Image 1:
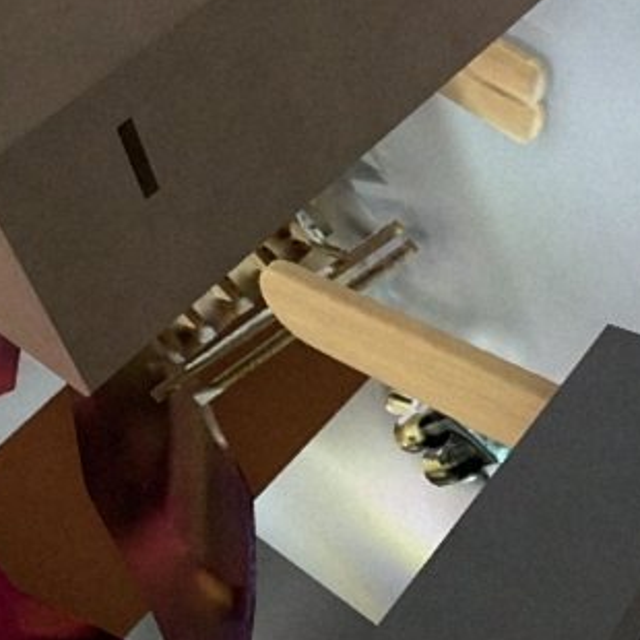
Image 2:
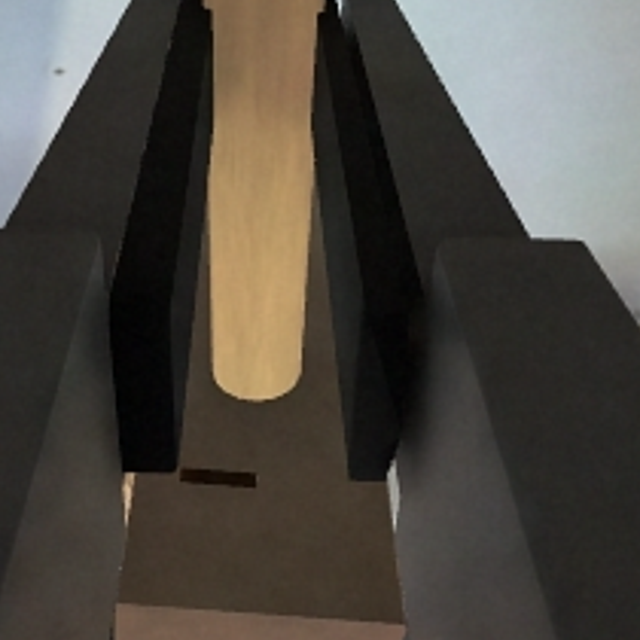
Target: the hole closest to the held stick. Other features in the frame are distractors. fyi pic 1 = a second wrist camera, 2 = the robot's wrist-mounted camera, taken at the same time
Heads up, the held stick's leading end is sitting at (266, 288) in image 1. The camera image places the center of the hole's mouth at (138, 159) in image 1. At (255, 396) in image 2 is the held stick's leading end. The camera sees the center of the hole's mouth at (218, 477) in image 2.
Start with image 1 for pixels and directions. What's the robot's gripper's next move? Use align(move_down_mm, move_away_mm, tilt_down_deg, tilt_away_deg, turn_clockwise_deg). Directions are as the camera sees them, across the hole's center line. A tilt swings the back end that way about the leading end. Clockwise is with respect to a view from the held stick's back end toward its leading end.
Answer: align(-5.9, 0.0, 3, 4, 0)

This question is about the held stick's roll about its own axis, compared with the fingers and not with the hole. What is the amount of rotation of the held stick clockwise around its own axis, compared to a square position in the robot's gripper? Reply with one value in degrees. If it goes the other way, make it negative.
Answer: 0
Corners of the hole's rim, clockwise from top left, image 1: (115, 128), (131, 116), (159, 189), (145, 200)
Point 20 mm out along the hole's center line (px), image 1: (253, 219)
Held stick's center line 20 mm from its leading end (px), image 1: (406, 356)
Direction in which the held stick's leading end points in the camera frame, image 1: [-0.71, -0.33, 0.62]
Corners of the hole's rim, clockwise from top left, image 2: (181, 467), (256, 473), (256, 488), (179, 482)
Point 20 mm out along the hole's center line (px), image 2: (229, 392)
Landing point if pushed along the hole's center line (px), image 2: (237, 511)
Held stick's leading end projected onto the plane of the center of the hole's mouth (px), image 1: (115, 202)
